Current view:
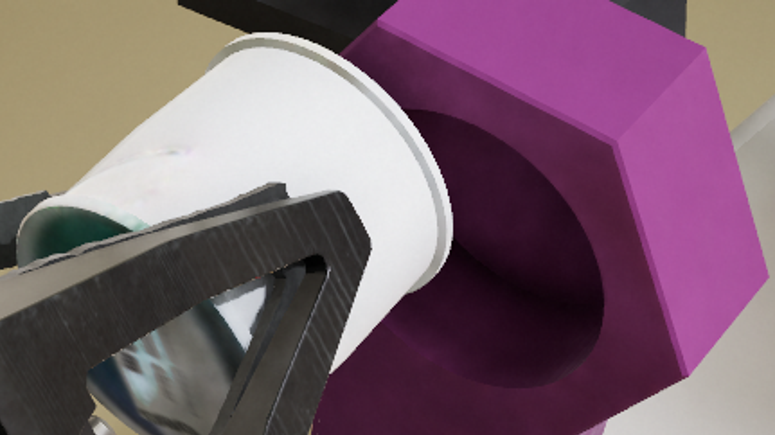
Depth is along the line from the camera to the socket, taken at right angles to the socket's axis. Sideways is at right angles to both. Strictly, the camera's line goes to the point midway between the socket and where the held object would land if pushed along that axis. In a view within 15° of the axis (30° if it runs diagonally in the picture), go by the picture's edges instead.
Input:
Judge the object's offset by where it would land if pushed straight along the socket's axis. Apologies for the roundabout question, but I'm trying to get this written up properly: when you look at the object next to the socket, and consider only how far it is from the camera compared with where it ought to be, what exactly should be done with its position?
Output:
Move it closer to the camera

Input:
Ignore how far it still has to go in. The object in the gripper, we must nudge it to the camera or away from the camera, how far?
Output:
To the camera, 3.6 mm.

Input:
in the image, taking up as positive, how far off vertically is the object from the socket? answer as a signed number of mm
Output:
+24.4 mm

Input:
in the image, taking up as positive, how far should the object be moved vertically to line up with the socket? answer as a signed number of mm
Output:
-24.4 mm

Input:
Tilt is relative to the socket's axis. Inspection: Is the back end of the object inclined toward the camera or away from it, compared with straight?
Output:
The back end is inclined 5.3° away from the camera.

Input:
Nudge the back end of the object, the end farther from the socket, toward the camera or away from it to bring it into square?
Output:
Toward the camera

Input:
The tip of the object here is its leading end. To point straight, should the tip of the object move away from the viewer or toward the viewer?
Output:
away
